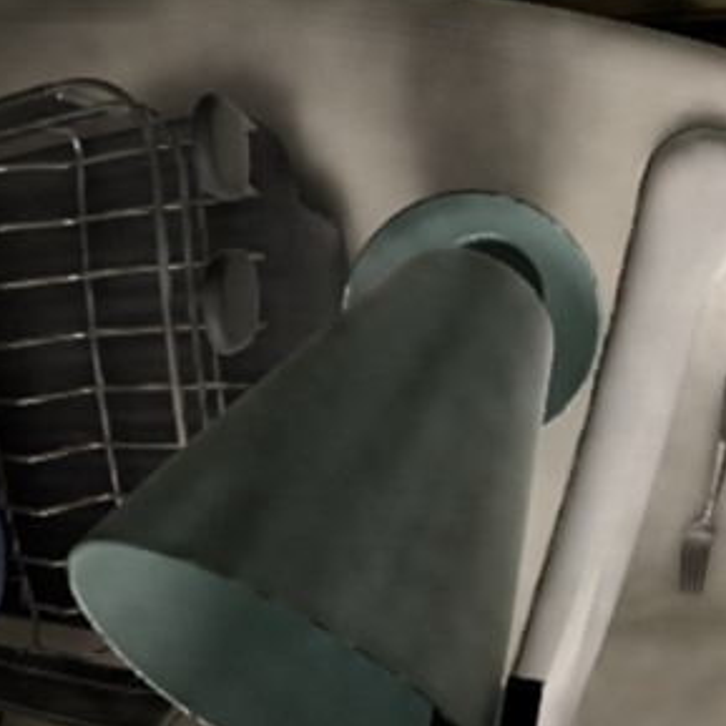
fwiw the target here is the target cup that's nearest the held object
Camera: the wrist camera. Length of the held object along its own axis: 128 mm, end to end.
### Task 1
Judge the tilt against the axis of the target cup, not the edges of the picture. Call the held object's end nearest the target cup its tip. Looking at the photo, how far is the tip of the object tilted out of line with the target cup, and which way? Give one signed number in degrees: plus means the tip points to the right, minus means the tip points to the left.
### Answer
13°

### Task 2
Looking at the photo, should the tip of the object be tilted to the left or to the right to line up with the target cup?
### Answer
To the left.

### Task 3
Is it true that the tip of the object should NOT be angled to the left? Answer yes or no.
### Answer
no

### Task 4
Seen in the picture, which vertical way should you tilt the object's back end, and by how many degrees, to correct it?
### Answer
Up, 26°

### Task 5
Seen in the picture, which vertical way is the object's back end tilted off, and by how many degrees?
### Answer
Down, 26°
